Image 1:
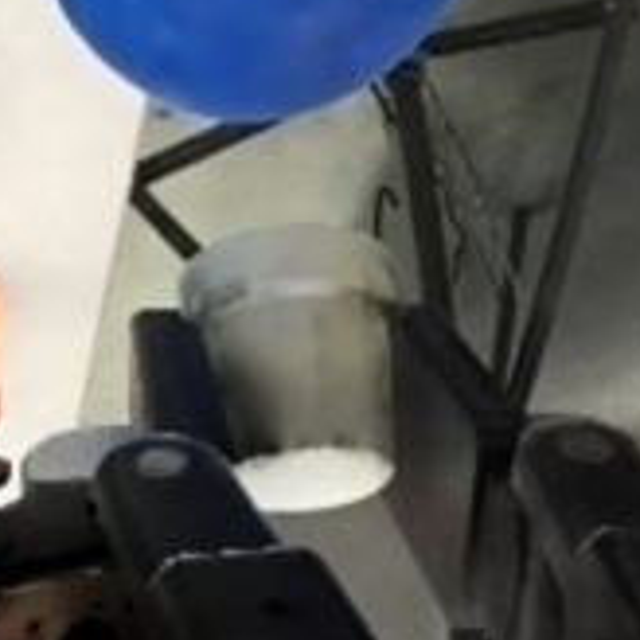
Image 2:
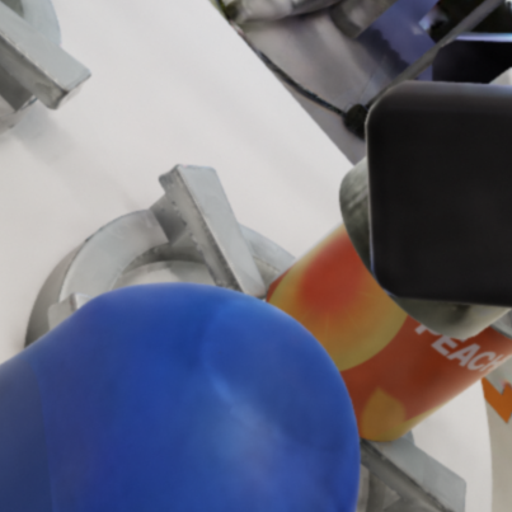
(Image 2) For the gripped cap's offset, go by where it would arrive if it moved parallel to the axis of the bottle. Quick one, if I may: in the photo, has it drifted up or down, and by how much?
Up, 6.0 mm
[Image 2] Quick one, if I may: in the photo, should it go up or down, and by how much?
Down, 6.0 mm
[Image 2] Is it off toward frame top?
Yes
